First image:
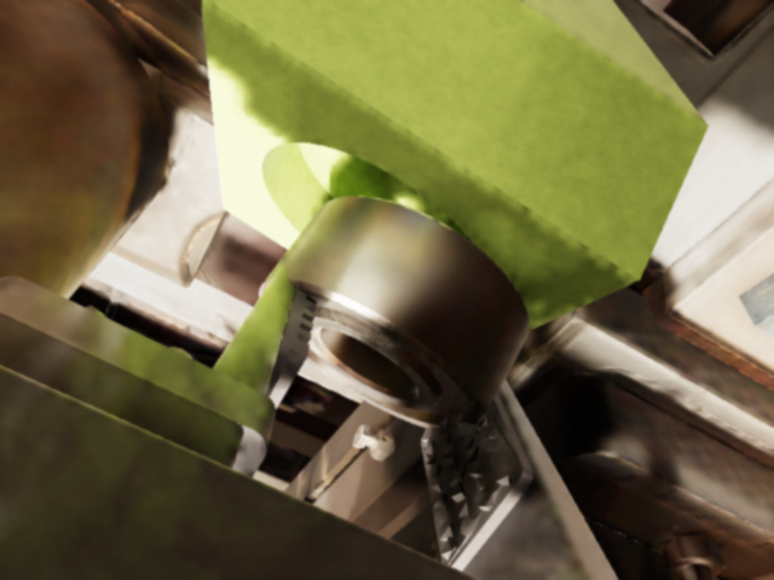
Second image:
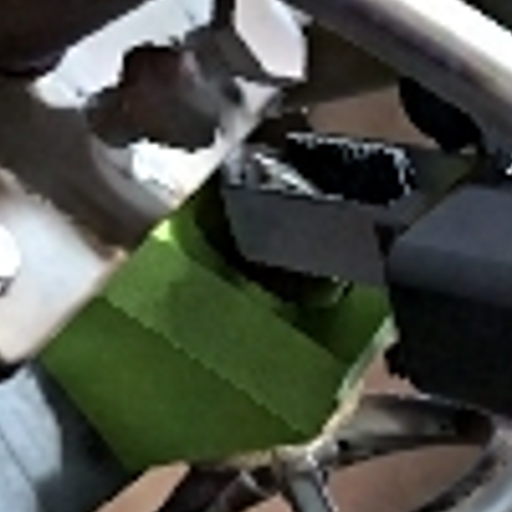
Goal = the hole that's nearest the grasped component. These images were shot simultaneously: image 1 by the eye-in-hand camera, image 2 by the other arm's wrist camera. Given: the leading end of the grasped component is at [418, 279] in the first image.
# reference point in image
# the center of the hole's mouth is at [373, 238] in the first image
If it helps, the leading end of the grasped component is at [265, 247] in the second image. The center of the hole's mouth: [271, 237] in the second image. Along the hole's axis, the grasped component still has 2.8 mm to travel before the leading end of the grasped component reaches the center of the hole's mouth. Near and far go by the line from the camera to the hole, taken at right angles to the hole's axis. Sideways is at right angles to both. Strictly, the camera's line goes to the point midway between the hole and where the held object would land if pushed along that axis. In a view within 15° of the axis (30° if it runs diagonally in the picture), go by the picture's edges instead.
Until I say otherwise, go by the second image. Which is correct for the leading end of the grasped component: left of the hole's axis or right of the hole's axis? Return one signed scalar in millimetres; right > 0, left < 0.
-1
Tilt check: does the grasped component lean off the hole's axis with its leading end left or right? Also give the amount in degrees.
left, 4°
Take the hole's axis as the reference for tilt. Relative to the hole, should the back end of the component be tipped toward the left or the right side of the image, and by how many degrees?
Toward the left side, 4 degrees
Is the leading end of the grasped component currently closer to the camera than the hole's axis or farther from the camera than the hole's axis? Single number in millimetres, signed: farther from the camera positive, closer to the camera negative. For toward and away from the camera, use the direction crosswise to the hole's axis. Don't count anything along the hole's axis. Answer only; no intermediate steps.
-13
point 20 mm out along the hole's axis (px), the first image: [323, 315]
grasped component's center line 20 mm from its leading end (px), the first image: [369, 357]
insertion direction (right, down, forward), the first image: [0.49, -0.80, 0.33]
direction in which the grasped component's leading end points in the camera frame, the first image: [0.50, -0.77, 0.40]
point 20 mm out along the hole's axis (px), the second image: [291, 190]
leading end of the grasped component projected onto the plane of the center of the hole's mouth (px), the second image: [262, 254]
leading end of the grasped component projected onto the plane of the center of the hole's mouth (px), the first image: [424, 268]
